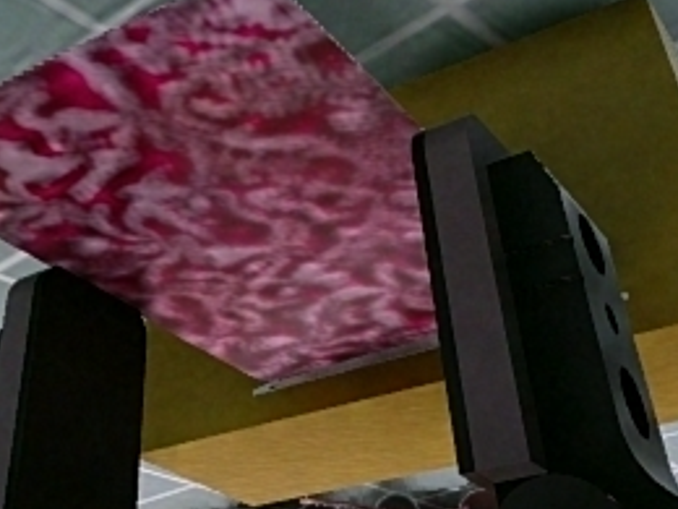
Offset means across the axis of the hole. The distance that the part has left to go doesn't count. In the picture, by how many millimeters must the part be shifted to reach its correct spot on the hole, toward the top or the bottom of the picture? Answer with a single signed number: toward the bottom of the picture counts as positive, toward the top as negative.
-0.7 mm
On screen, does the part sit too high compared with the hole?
No
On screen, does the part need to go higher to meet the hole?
Yes
